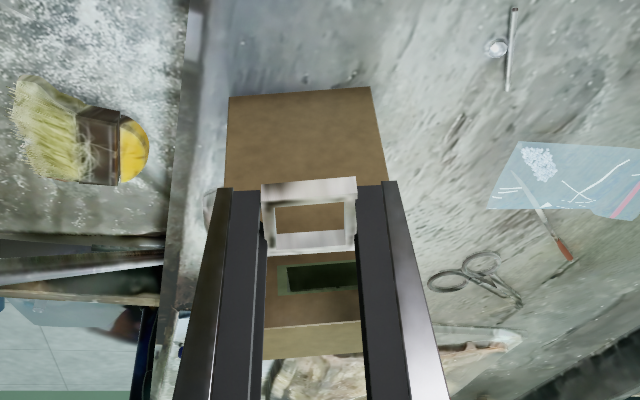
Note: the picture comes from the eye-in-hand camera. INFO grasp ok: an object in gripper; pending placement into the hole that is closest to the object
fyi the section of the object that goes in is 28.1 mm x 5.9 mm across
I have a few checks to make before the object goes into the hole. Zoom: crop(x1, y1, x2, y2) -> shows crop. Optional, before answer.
crop(170, 110, 420, 360)
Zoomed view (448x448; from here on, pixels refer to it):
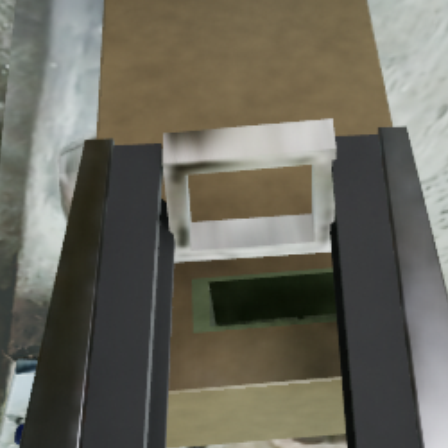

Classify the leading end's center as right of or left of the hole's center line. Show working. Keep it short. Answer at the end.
Leading end at (252, 242), hole at (292, 297)
Gap along the axis ≈ 20.9 mm
Pushed straight in, it lands at (257, 302)
Its miss has a component of 34.5 px left
Scale that way ≈ 5.17 px/mm
Offset = 34.5 / 5.17 = 6.7 mm
=> Left

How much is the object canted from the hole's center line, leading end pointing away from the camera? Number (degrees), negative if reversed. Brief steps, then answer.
If it were straight, the object would be seen about 33° from end-on
It's seen about 34° from end-on
Its rear end leans 34 - 33 = 1° farther from the camera, so its leading end points closer to the camera
=> -1

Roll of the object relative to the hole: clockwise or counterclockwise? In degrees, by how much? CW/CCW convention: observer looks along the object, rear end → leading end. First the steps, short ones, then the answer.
Across its leading end, its midline runs from (173, 248) to (331, 237)
Matched to the hole, that would run from (173, 250) to (331, 235)
So it's rolled about 1° clockwise
=> 1 deg clockwise

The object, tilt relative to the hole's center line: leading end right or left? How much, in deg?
1 deg right

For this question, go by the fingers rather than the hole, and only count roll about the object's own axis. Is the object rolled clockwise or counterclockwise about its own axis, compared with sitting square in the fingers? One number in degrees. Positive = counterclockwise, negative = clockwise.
1

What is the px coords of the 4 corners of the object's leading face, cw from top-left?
(173, 234), (330, 223), (333, 251), (173, 262)

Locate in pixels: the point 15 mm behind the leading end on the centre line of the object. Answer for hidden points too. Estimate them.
(246, 192)

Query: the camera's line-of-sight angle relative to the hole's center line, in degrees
30

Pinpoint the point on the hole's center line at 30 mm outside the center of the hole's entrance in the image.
(289, 208)
